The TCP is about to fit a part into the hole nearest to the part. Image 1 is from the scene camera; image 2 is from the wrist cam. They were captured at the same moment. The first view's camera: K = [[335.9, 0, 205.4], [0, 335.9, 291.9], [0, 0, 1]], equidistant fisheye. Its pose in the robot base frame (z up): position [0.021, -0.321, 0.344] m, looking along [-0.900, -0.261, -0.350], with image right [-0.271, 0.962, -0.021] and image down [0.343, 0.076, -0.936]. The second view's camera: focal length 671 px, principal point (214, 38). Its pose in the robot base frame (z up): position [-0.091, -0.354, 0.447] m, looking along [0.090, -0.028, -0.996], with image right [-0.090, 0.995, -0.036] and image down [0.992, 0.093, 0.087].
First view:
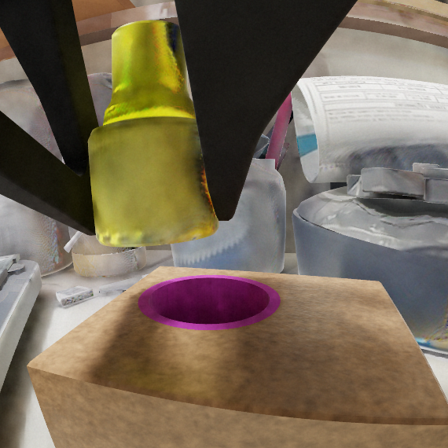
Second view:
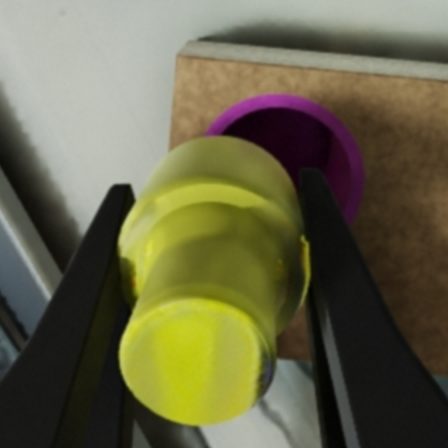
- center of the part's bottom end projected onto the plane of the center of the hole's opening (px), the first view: (161, 297)
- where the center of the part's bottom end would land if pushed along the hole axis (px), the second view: (222, 187)
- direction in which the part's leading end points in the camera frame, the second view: [0.06, -0.08, 0.99]
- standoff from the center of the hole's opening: 15.3 mm
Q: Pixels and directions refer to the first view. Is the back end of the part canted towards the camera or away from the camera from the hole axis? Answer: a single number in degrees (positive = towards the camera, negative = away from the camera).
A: -0.8
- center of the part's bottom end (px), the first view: (157, 234)
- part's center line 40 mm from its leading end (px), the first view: (148, 64)
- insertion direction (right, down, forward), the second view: [0.04, -0.09, 1.00]
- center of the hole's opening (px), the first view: (208, 296)
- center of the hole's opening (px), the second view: (278, 179)
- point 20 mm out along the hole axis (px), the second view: (285, 214)
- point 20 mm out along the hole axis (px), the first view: (206, 213)
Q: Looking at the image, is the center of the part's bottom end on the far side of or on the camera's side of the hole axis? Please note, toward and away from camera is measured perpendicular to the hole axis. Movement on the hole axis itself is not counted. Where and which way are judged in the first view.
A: far side
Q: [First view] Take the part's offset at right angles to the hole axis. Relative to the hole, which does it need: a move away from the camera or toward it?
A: toward
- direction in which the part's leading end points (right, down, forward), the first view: [0.04, 0.94, 0.34]
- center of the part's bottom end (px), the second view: (220, 213)
